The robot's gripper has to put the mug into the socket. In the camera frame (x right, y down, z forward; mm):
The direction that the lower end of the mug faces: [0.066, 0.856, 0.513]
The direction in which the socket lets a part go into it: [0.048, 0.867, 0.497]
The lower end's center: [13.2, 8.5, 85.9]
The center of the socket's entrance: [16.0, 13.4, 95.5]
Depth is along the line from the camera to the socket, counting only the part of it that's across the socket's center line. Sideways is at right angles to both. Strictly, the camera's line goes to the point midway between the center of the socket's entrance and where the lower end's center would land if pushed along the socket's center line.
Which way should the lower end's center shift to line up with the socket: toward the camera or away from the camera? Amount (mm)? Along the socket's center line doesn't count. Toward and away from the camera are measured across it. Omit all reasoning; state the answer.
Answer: away, 6 mm
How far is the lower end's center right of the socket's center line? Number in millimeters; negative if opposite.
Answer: -1
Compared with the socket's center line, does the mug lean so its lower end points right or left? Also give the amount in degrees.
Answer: right, 1 degree
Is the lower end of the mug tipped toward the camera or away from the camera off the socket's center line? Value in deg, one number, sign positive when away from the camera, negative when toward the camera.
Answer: 1
